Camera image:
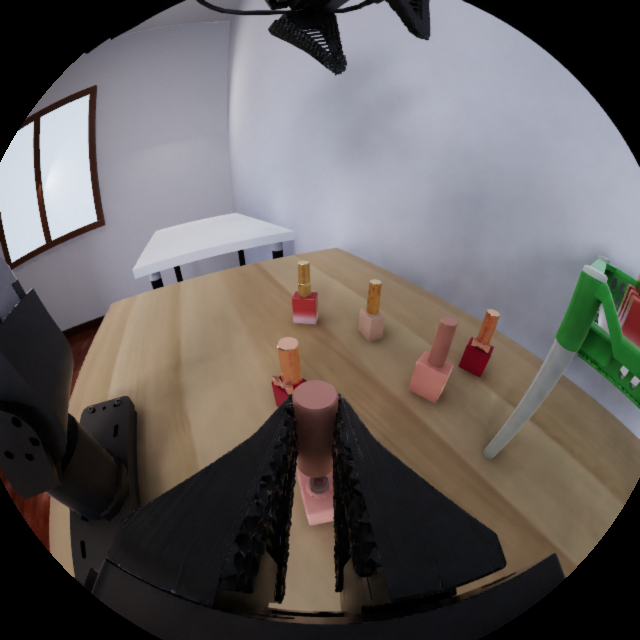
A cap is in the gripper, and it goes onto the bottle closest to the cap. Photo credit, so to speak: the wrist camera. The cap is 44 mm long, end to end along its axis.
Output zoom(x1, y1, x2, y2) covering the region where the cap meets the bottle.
zoom(260, 410, 390, 540)
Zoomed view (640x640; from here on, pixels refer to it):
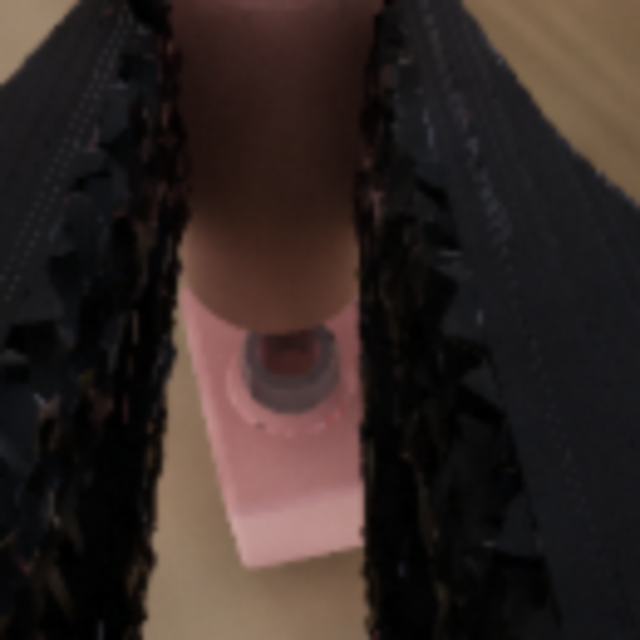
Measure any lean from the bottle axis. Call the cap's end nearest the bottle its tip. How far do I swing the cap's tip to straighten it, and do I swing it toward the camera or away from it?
6°, away from the camera
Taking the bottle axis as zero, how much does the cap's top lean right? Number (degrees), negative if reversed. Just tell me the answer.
2
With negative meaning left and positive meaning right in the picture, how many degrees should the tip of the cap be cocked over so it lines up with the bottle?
2°
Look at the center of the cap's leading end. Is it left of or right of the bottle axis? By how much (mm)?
0.8 mm left
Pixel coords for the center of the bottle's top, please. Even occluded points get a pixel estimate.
(288, 349)
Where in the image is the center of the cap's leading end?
(275, 254)
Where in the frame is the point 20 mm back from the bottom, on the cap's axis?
(274, 131)
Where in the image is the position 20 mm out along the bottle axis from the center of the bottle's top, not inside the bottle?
(285, 282)
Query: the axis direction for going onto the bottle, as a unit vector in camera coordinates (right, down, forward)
[0.01, 0.85, 0.53]
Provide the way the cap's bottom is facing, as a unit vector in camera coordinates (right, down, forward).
[-0.01, 0.90, 0.44]
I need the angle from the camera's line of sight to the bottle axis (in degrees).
20
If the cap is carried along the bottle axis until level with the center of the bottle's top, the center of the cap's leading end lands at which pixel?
(282, 352)
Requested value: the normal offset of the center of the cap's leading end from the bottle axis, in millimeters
0.8
